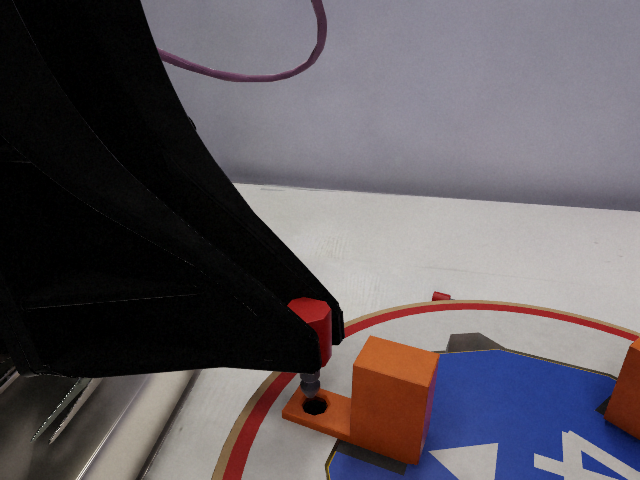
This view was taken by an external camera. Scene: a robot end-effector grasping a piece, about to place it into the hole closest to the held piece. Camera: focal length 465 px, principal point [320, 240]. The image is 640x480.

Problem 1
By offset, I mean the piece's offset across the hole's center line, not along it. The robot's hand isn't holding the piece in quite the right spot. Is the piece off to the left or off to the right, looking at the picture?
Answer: It's off to the left.
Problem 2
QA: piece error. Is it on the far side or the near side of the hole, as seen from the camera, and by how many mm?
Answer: Near side, 1.8 mm
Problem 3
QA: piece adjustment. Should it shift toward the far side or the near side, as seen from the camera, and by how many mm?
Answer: Far side, 1.8 mm
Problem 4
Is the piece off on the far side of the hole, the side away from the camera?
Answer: No
